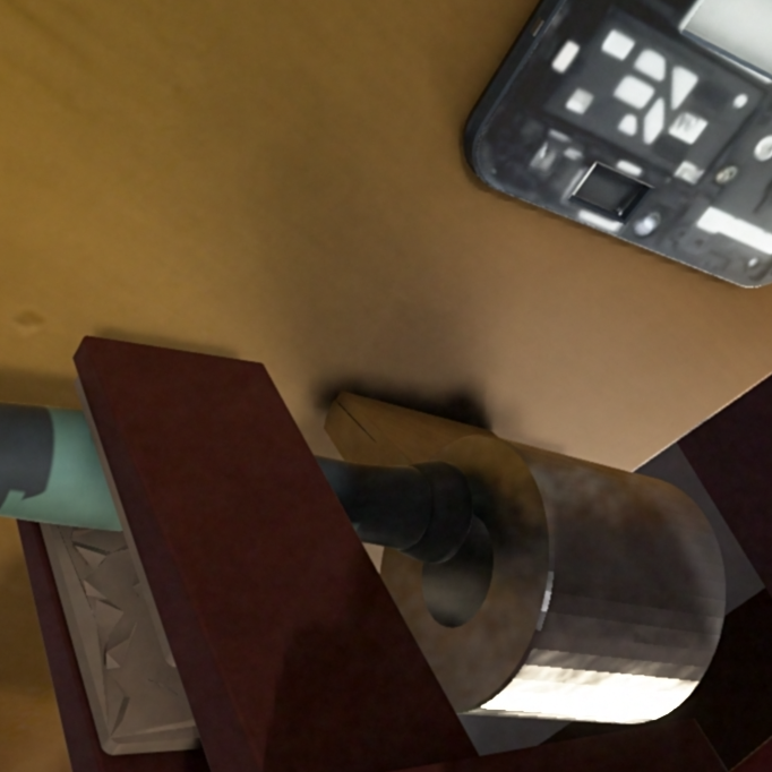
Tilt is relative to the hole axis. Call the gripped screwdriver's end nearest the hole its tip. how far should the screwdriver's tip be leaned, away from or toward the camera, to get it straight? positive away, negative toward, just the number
-4°
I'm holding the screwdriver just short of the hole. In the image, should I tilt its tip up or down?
Down
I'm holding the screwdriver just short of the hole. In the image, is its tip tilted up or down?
Up
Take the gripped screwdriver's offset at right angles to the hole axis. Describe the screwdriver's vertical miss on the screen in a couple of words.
Too far up
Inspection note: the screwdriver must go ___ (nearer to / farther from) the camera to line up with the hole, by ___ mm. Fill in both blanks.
Nearer to, 4.0 mm
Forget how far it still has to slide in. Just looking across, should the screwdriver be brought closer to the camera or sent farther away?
closer
